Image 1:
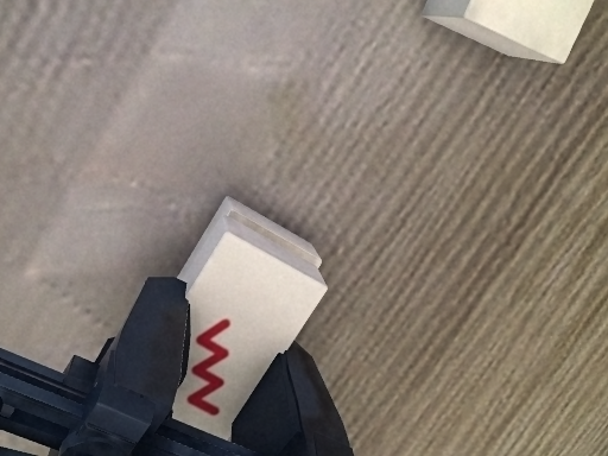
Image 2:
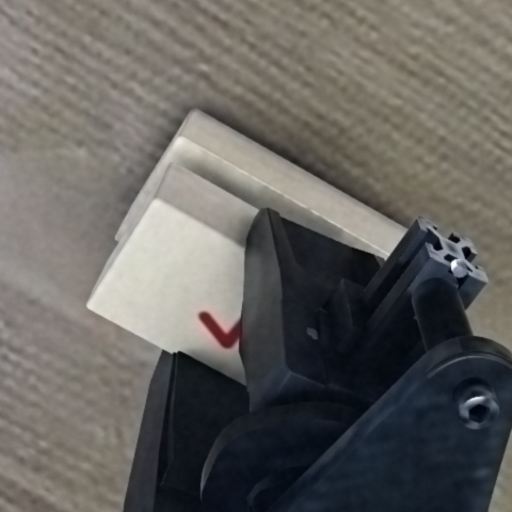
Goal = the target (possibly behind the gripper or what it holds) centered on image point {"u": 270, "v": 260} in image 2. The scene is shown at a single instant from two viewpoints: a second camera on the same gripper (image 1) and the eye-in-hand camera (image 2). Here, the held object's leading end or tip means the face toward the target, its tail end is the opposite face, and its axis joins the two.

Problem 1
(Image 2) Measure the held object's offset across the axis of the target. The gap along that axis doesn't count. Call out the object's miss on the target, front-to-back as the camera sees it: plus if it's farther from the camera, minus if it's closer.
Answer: +2.9 mm
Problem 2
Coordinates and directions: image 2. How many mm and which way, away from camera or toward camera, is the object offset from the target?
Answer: 2.9 mm away from the camera.
